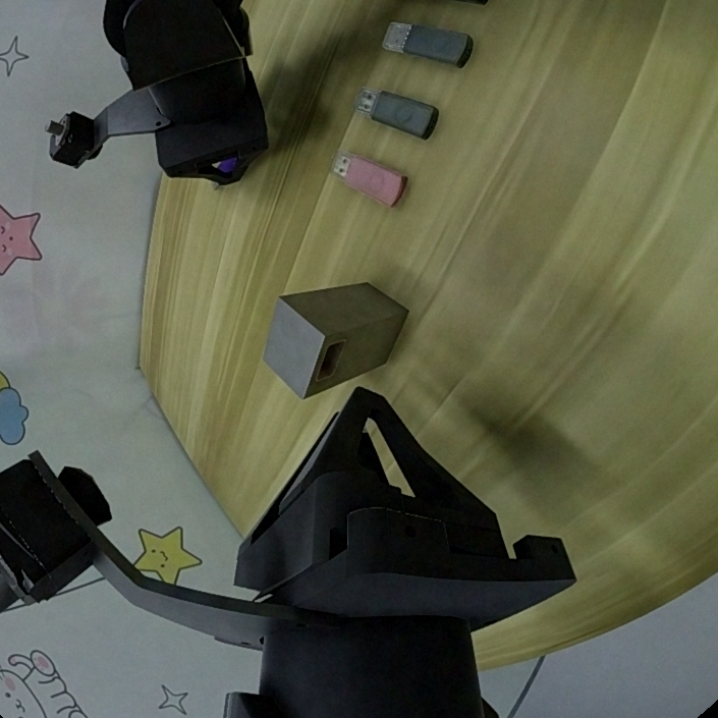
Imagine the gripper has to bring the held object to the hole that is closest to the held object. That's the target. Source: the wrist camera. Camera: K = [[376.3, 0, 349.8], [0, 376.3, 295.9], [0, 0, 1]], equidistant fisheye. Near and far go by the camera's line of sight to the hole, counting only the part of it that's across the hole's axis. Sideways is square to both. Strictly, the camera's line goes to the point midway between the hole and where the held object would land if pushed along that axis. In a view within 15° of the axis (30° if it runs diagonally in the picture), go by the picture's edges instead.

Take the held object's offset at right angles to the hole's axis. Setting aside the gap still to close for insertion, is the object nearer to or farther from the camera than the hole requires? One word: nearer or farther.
farther

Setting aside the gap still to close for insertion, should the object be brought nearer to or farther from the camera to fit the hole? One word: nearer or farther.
nearer

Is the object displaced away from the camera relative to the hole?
Yes

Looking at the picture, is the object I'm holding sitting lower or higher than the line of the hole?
lower

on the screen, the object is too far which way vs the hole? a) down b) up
a

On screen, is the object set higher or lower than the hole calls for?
lower

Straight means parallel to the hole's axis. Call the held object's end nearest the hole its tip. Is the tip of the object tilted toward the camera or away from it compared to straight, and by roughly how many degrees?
Away from the camera, 9.1°

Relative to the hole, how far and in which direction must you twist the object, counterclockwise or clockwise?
Twist it 8.9° counterclockwise.

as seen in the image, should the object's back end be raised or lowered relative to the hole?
it should be raised.

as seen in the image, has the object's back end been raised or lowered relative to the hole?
it's been lowered.

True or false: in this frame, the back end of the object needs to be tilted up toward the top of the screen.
True
